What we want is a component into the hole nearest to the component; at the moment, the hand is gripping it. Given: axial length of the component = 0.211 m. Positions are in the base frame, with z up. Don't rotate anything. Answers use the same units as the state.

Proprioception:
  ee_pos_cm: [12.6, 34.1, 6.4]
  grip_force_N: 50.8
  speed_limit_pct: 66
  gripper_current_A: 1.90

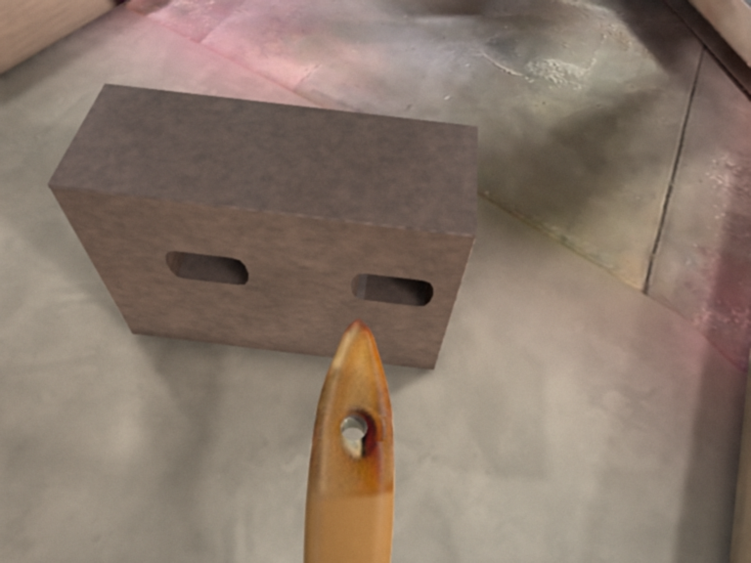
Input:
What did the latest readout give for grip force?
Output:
50.8 N
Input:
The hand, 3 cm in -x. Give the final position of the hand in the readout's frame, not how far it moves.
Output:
[9.6, 34.1, 6.4]
